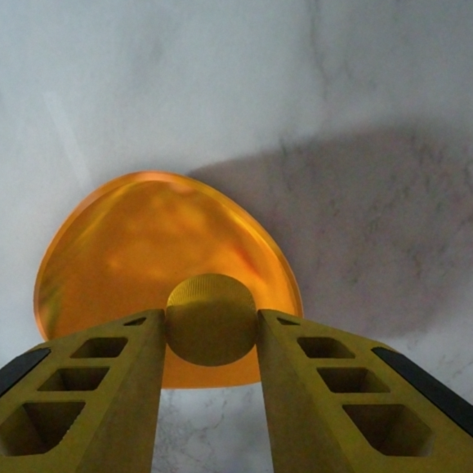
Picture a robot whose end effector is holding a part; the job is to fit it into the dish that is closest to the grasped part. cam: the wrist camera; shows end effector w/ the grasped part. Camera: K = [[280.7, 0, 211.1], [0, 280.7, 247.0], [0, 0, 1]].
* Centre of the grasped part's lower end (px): [211, 310]
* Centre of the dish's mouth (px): [174, 318]
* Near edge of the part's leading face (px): [216, 272]
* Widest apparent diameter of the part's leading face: 88 px
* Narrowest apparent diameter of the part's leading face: 69 px
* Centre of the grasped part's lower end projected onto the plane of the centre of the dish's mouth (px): [211, 292]
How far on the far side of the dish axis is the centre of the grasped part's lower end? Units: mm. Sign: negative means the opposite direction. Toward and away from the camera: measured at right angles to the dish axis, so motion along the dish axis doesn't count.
-14.4
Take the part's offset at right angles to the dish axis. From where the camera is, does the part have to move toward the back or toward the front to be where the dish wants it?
back
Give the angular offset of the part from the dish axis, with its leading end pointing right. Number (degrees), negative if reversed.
-0.3
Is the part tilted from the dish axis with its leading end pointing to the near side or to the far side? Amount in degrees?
Far side, 3.2°
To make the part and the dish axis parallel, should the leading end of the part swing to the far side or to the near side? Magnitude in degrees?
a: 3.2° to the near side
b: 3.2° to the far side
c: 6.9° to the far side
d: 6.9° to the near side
a
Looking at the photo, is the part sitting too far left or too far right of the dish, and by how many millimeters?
Too far right, 13.2 mm
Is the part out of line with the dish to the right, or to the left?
right
